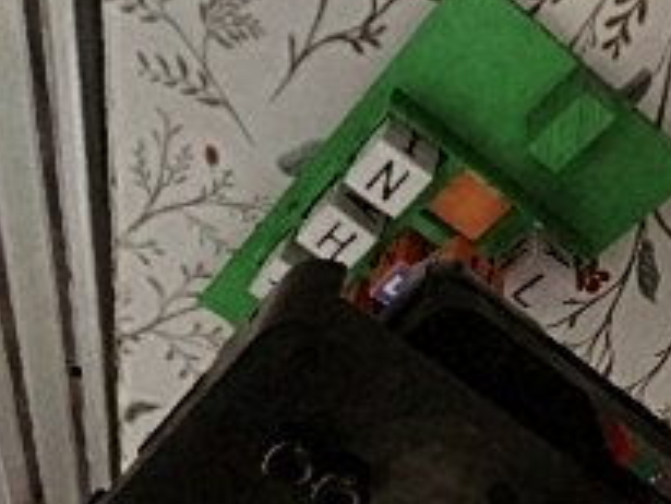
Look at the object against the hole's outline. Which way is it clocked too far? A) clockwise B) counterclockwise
A
